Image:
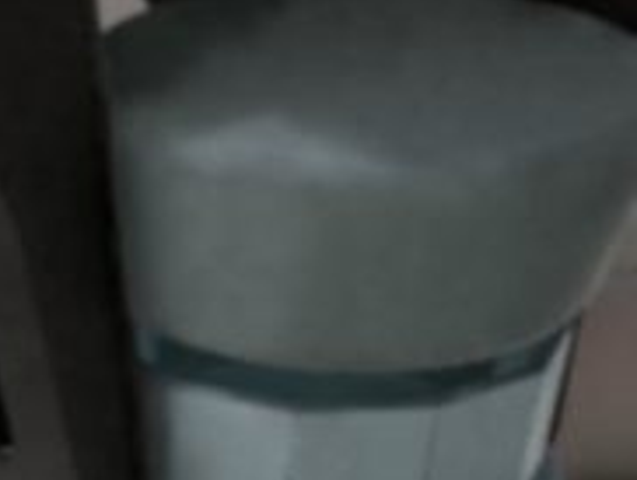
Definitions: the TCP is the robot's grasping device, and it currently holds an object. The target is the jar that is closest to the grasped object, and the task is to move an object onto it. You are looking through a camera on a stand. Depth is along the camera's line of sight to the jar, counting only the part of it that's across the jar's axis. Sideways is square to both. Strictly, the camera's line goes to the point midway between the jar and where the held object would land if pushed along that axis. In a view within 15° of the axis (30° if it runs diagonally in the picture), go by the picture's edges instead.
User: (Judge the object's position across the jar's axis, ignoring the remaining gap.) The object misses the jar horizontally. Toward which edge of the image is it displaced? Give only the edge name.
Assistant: left
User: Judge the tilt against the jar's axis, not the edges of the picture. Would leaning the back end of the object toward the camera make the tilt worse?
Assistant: Yes
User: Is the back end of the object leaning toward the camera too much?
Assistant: Yes
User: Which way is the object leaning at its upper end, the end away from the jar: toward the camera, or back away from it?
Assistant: Toward the camera
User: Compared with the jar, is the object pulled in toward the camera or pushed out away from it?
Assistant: Pushed out
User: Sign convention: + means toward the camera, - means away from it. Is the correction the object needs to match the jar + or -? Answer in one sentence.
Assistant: The correction is +.
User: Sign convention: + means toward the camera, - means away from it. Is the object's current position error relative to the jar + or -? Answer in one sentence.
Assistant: The error is -.
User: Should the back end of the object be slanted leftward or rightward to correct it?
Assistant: It should be slanted leftward.
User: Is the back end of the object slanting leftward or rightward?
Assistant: It slants rightward.
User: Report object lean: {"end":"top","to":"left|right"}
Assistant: {"end":"top","to":"right"}
